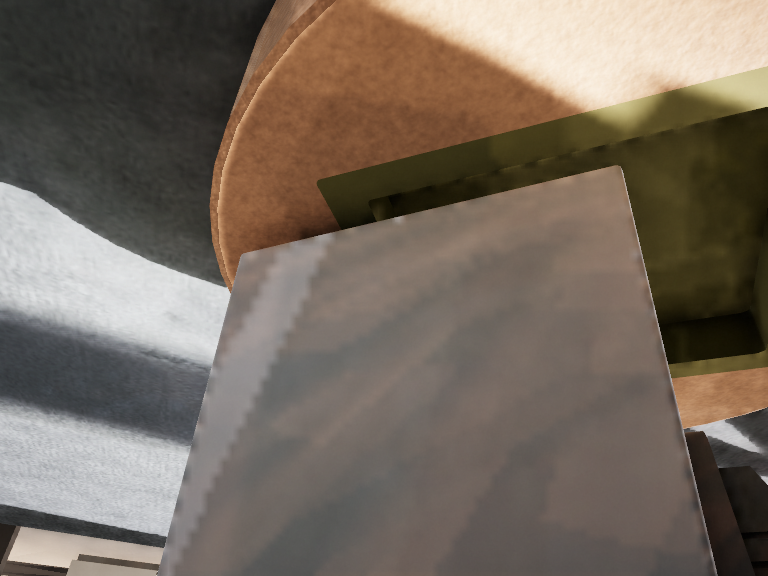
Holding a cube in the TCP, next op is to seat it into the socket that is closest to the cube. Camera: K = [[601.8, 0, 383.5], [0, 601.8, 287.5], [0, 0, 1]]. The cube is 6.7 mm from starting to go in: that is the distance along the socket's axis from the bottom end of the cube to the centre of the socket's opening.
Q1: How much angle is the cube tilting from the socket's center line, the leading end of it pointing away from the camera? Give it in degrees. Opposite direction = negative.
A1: 1
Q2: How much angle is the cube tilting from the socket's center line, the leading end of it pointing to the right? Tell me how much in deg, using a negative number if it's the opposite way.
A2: 0
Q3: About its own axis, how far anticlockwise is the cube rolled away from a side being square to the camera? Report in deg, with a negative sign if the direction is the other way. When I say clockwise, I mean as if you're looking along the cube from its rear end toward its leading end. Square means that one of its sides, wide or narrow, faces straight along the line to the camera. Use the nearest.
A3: 14
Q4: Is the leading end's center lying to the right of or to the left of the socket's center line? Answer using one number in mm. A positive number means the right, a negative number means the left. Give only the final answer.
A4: -27.2
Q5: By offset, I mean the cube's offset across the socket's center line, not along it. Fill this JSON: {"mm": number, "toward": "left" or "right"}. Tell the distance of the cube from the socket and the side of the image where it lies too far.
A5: {"mm": 27.2, "toward": "left"}
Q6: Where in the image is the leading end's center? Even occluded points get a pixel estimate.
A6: [462, 323]
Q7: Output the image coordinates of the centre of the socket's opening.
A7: [590, 285]
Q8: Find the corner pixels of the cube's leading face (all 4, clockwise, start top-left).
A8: [238, 251], [620, 162], [641, 381], [372, 415]
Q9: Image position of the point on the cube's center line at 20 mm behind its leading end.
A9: [465, 407]
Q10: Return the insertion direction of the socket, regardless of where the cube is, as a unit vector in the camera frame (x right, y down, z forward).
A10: [0.06, -0.78, 0.62]
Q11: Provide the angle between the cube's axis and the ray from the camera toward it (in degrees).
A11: 55°
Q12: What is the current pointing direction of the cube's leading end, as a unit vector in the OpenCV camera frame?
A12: [0.05, -0.78, 0.63]
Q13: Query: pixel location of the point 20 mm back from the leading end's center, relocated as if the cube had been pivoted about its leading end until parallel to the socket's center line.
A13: [465, 408]
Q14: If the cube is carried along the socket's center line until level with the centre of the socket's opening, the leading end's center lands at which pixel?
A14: [461, 299]
